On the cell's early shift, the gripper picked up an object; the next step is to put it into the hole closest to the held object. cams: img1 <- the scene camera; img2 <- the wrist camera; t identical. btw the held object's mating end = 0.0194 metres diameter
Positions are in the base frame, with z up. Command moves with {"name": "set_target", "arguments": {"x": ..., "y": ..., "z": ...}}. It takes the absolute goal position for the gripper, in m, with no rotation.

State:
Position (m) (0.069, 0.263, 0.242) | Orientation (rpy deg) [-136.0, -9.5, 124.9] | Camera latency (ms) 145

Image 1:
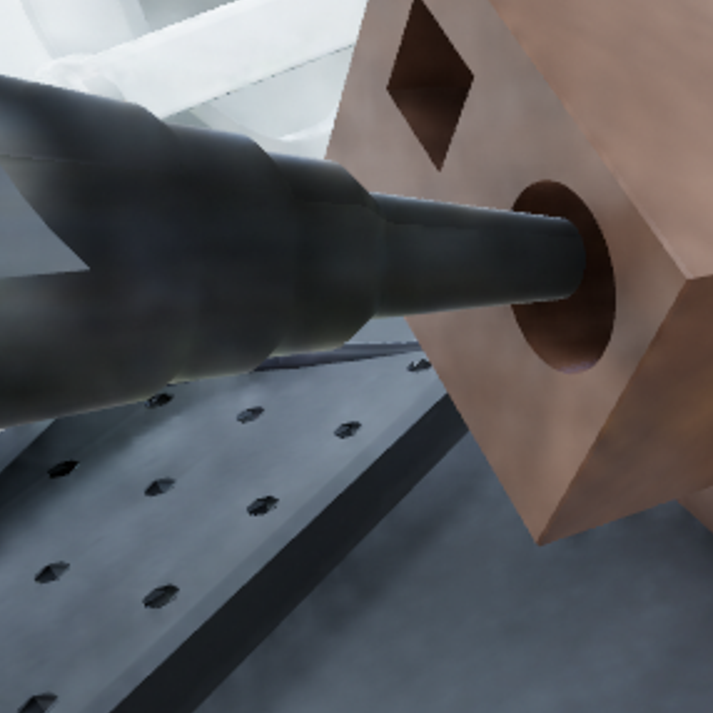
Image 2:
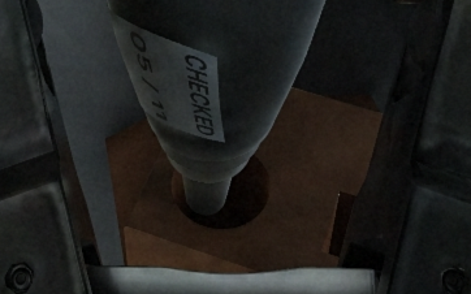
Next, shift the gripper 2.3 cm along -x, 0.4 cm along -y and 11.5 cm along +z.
{"name": "set_target", "arguments": {"x": 0.046, "y": 0.259, "z": 0.357}}
